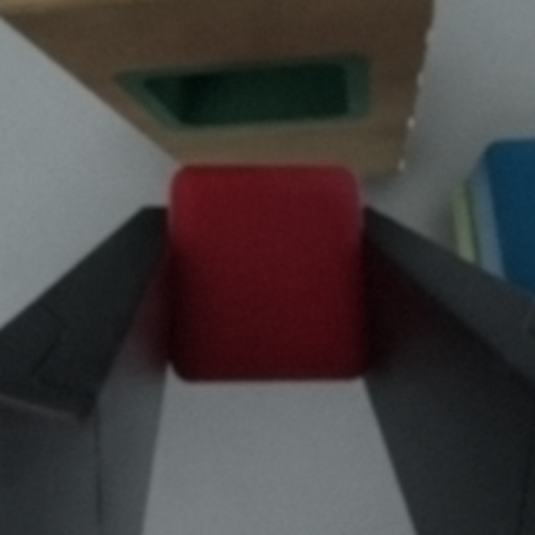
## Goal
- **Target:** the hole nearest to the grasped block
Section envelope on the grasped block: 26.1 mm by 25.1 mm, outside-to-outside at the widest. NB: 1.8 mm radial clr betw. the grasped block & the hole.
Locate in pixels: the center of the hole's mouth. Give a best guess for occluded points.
(252, 99)

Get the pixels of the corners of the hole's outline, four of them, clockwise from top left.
(136, 78), (344, 61), (349, 116), (183, 127)

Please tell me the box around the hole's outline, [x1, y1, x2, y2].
[136, 61, 349, 127]

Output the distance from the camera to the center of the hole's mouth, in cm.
11.8 cm

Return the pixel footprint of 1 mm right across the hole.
6.5

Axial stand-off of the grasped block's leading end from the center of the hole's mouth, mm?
11.9 mm

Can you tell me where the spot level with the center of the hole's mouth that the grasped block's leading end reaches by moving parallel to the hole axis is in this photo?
(251, 93)

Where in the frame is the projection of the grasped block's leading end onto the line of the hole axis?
(256, 175)

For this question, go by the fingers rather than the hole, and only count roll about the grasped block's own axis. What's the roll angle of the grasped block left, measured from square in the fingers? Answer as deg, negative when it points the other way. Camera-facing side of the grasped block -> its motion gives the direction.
-3

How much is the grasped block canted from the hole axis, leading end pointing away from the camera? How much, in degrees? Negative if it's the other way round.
-5

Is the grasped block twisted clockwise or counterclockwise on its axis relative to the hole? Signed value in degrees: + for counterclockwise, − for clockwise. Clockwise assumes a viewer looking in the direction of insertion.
-16

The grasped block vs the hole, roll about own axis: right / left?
right

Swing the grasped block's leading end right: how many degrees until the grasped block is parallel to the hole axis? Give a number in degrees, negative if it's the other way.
-1

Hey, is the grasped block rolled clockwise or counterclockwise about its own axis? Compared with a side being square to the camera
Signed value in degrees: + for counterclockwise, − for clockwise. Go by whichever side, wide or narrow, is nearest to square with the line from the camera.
-8

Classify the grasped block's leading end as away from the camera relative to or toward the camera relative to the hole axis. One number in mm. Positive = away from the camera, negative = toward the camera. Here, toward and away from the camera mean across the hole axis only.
-3.2

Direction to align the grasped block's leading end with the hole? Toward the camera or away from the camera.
away

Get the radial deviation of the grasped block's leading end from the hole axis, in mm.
3.2 mm
